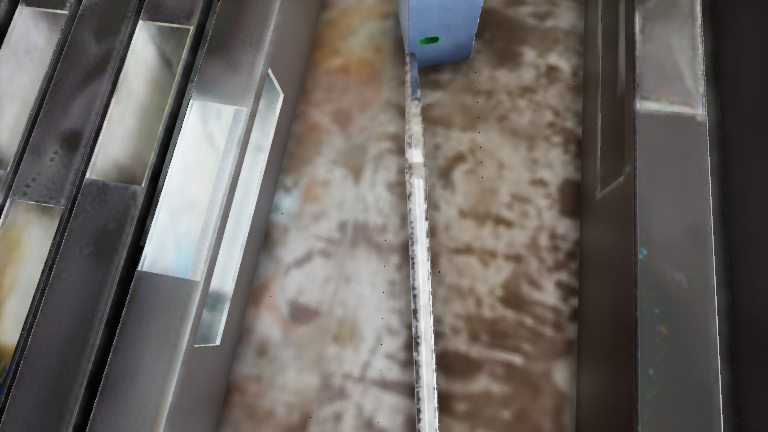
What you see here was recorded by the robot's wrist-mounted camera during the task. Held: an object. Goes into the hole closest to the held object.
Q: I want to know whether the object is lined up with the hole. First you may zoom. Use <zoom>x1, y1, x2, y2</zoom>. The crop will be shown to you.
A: <zoom>360, 10, 460, 110</zoom>
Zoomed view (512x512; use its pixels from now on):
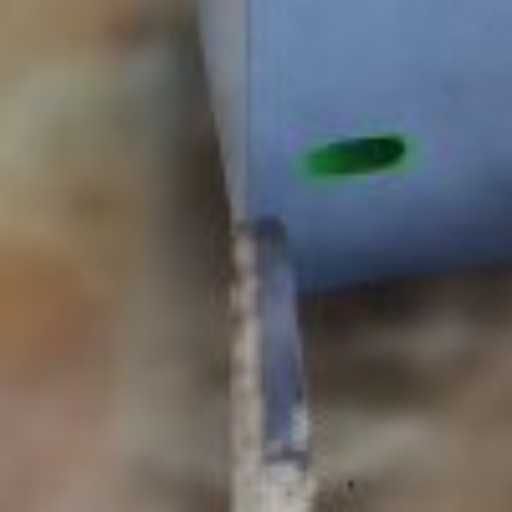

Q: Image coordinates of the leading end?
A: (261, 220)

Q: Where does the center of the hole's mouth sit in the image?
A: (357, 156)

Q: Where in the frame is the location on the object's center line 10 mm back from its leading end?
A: (266, 344)

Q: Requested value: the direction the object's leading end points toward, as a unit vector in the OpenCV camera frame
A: [-0.02, -0.94, 0.34]

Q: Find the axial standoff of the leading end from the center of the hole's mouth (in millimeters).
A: 2.3

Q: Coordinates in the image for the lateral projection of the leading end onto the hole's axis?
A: (362, 186)

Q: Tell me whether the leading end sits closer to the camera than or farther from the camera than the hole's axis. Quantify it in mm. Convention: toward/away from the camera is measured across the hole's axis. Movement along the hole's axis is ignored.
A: 1.1 mm farther

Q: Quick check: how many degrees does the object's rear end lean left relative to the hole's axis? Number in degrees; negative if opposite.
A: 5.7

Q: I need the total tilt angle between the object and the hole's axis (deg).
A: 8.2
